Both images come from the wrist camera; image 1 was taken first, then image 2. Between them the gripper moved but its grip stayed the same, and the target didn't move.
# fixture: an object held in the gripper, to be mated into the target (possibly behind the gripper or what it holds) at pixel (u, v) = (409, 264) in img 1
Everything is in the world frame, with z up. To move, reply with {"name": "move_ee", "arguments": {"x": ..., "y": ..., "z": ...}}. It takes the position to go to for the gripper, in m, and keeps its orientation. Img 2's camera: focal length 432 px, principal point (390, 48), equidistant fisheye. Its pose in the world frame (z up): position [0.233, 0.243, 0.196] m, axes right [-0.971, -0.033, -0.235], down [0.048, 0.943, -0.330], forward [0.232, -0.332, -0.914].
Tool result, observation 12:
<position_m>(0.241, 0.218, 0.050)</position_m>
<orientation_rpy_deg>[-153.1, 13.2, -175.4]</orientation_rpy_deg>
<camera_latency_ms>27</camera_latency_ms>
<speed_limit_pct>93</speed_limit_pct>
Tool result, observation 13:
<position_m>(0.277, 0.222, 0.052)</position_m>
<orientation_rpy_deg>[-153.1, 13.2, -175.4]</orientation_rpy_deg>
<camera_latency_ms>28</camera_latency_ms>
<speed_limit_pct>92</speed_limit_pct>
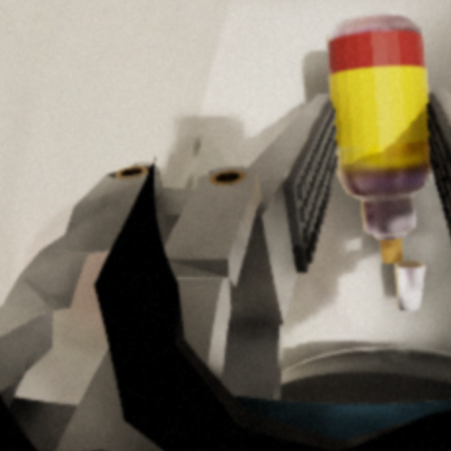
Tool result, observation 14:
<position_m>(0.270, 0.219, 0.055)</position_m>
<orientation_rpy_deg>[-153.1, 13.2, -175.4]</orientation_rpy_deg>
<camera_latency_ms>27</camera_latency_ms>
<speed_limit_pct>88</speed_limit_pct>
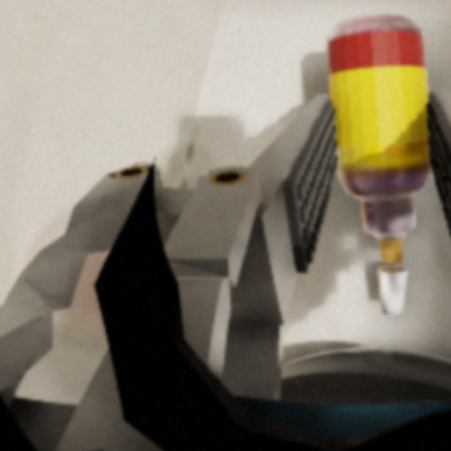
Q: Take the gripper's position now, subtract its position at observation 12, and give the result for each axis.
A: (0.029, 0.001, 0.005)
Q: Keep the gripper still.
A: {"name": "move_ee", "arguments": {"x": 0.270, "y": 0.219, "z": 0.055}}
